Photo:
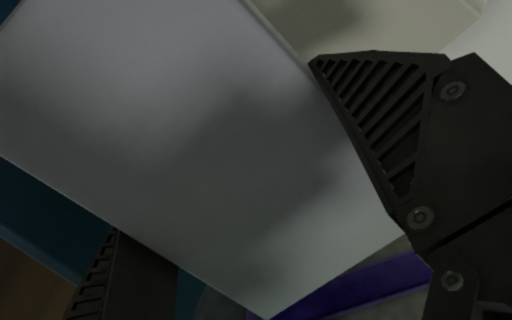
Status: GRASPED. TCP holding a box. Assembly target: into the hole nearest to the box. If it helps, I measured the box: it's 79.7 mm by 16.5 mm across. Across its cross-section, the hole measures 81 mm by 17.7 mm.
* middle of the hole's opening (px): [352, 289]
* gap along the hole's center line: 18 mm

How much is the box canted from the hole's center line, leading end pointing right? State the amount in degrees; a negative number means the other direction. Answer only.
18.6

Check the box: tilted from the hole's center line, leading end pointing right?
yes
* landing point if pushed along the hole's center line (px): [354, 288]
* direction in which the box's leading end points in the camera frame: [0.66, 0.58, 0.47]

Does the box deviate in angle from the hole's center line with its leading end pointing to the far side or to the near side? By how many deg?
4.6° to the far side

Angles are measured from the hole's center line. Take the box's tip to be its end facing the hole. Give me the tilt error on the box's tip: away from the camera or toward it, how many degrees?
Away from the camera, 4.6°
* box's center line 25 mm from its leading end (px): [301, 226]
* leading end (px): [340, 258]
